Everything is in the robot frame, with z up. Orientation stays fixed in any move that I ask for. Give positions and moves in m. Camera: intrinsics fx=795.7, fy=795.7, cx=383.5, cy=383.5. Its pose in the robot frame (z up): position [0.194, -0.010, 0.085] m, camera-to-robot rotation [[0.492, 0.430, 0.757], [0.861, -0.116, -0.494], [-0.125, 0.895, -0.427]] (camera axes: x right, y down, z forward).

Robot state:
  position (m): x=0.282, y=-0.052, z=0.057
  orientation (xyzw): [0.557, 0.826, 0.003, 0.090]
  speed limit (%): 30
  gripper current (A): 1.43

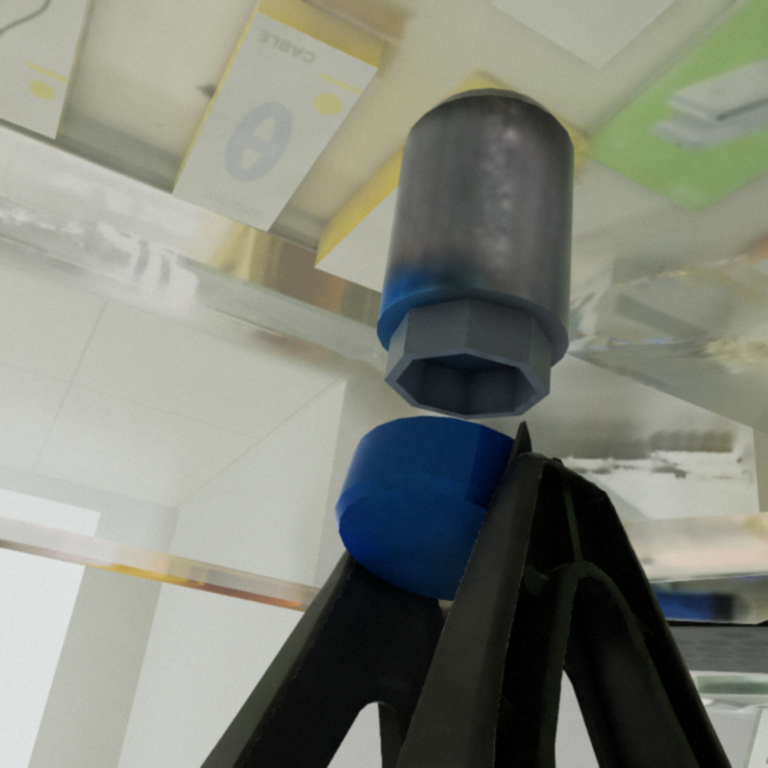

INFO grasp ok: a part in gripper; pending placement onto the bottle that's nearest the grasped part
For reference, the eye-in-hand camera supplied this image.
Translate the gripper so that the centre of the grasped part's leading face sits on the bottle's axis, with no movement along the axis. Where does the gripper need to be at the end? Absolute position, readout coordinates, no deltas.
x=0.278, y=-0.049, z=0.057
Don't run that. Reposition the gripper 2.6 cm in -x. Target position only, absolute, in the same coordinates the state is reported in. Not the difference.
x=0.256, y=-0.052, z=0.057
